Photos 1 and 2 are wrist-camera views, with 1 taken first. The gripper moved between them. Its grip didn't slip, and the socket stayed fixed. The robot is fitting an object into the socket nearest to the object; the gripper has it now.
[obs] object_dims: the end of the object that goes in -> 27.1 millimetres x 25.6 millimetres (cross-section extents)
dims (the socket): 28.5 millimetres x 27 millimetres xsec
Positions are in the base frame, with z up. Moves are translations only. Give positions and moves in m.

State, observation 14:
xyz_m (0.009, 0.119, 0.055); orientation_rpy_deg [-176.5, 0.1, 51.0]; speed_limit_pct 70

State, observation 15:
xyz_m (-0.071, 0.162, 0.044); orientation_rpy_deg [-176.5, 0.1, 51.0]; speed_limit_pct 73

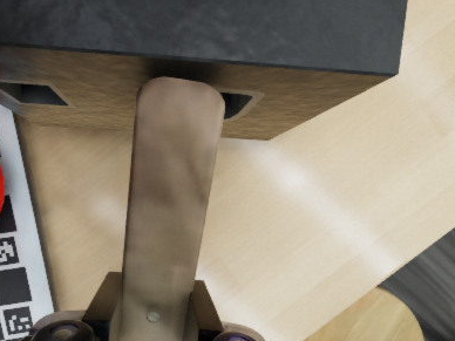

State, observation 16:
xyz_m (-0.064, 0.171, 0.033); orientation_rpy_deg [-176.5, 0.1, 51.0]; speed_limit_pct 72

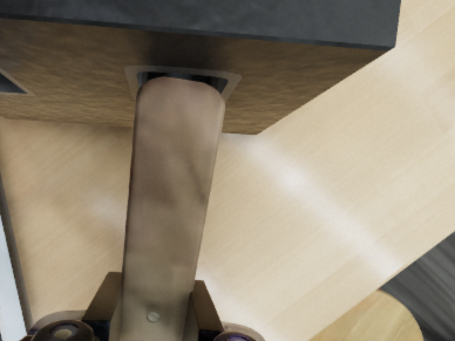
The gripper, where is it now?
(-0.064, 0.171, 0.033)

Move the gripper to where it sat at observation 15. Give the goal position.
(-0.071, 0.162, 0.044)
